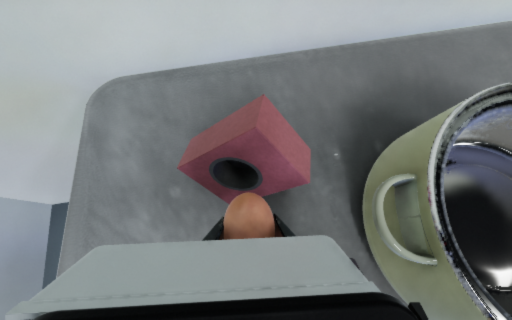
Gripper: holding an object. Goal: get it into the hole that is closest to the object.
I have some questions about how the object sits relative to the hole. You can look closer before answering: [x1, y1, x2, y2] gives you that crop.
[170, 100, 320, 250]
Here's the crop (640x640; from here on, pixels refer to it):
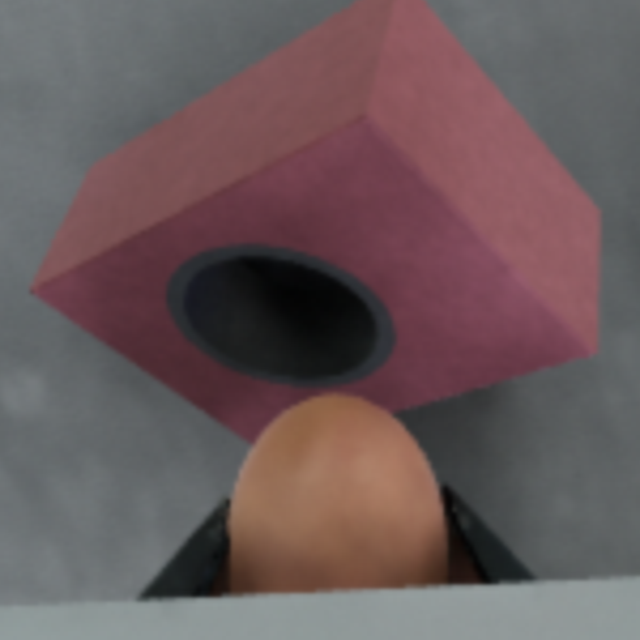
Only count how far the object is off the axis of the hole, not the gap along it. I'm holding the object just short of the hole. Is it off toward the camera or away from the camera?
It's off toward the camera.
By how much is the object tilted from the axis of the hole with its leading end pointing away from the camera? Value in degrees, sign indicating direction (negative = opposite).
-11
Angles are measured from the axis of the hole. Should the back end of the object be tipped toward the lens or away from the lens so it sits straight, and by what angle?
Toward the lens, 11°
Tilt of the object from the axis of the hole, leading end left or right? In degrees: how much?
Left, 14°
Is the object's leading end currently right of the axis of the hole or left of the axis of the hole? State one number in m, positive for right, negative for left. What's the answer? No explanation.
0.0148
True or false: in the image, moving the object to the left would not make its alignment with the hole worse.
True
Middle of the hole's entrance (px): (280, 322)
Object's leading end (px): (332, 399)
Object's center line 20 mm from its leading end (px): (336, 496)
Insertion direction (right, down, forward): [0.16, -0.75, 0.64]
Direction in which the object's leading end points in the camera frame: [-0.05, -0.89, 0.46]
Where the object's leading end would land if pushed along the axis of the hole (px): (347, 330)
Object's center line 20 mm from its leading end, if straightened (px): (313, 486)
